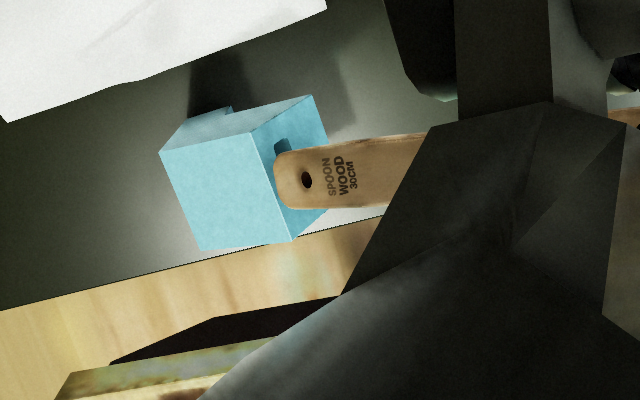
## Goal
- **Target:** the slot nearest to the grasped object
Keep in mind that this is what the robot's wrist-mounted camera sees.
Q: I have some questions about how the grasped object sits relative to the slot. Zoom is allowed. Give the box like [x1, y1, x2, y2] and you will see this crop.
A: [160, 50, 460, 350]
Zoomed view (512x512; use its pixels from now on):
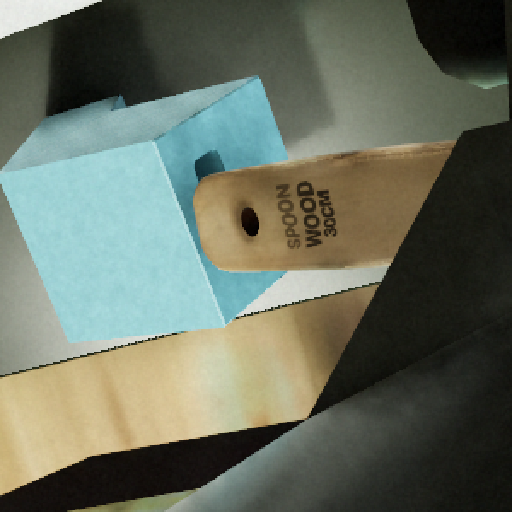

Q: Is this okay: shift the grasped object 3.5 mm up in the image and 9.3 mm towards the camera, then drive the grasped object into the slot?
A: No. That move goes the wrong way. Swing the grasped object's back end 17.5° away from the camera, pivoting on its leading end. Roll it 13.6° counterclockwise, as seen from its back end. Move the grasped object 3.5 mm up in the image and 9.3 mm away from the camera. Then push it straight in.

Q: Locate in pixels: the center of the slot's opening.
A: (223, 204)

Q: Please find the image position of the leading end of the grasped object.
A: (207, 223)

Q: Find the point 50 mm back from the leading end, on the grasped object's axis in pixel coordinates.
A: (352, 208)

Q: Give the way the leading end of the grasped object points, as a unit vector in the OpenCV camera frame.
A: [-0.59, 0.03, 0.81]

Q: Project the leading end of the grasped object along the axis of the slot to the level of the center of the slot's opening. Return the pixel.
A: (200, 224)

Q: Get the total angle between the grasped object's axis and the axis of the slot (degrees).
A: 17.6°
